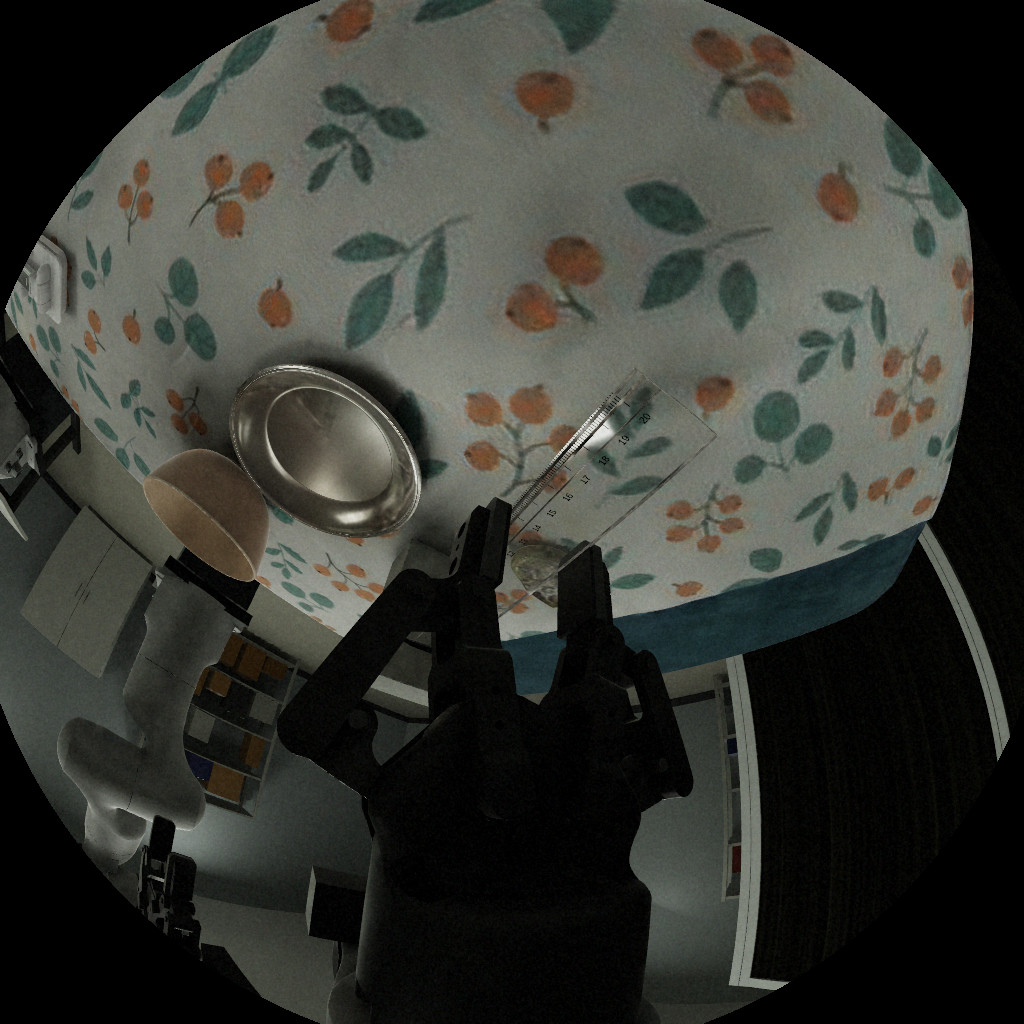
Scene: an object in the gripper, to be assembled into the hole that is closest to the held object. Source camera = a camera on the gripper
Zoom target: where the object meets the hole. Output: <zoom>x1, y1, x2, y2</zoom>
<zoom>380, 610, 480, 710</zoom>
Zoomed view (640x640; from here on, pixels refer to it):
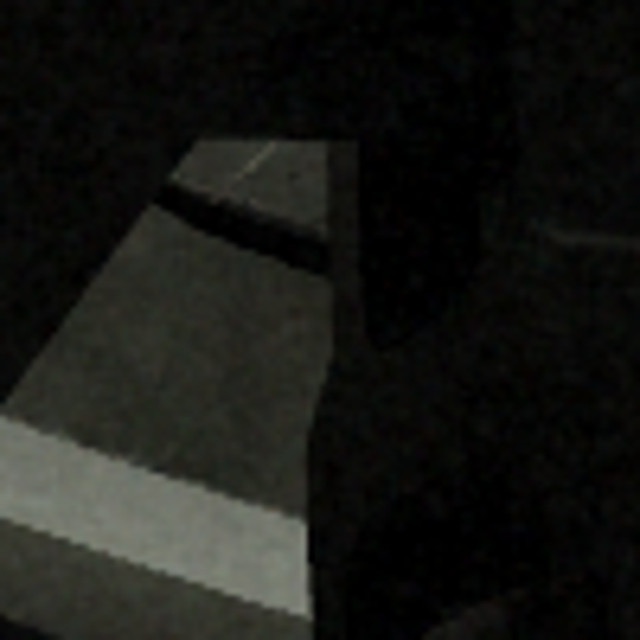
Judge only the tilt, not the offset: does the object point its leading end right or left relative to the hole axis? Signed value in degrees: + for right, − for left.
+5
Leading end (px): x=293, y=226
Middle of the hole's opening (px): x=280, y=237
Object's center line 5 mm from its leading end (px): x=309, y=212
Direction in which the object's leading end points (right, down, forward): [-0.50, 0.57, 0.65]
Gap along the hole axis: 4.2 mm
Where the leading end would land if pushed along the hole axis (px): x=278, y=235
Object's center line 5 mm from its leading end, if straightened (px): x=312, y=215
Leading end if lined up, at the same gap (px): x=296, y=228
